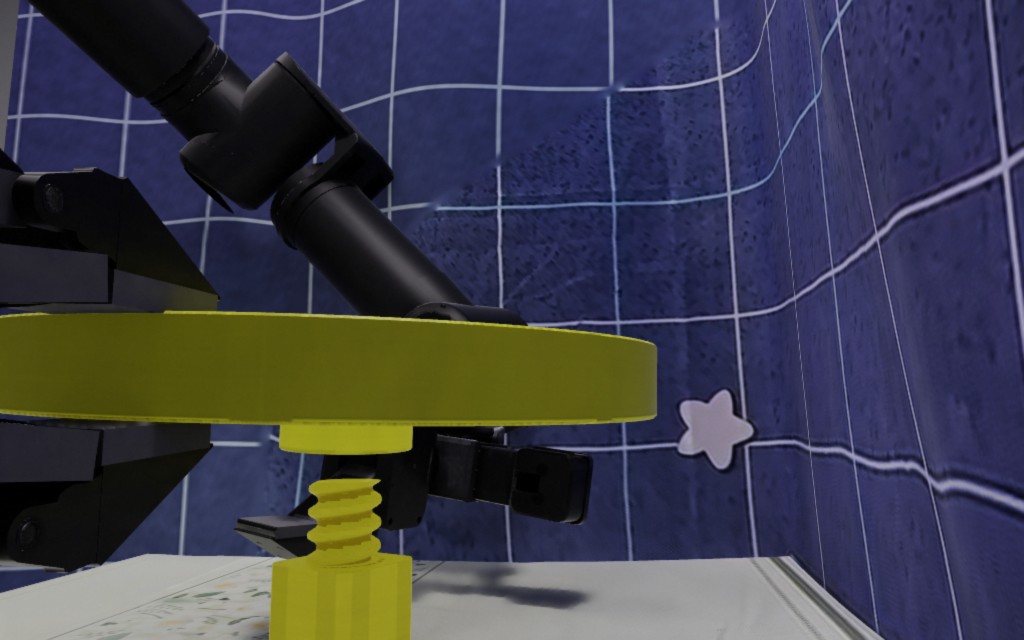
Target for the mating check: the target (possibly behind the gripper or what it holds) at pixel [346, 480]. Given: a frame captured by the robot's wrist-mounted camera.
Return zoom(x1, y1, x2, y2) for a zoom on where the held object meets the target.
zoom(270, 310, 460, 500)
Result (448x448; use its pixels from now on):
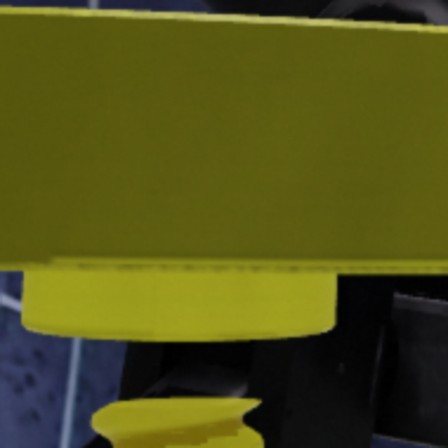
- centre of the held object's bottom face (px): [181, 326]
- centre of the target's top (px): [180, 402]
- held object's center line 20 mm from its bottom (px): [187, 178]
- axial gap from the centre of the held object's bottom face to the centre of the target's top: 0.010 m
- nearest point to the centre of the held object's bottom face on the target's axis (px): [182, 328]
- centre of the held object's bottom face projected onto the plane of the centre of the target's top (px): [178, 399]
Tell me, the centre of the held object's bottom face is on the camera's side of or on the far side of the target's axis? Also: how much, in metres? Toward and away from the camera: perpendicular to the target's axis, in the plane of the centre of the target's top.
Can't tell exactly from this view: somewhere between 0.004 m to the far side and 0.023 m to the far side. A closer look or another angle would help.
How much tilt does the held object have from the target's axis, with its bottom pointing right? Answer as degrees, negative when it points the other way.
-1
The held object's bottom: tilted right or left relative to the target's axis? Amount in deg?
1° left
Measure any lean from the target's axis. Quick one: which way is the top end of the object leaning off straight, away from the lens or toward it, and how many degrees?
Toward the lens, 4°
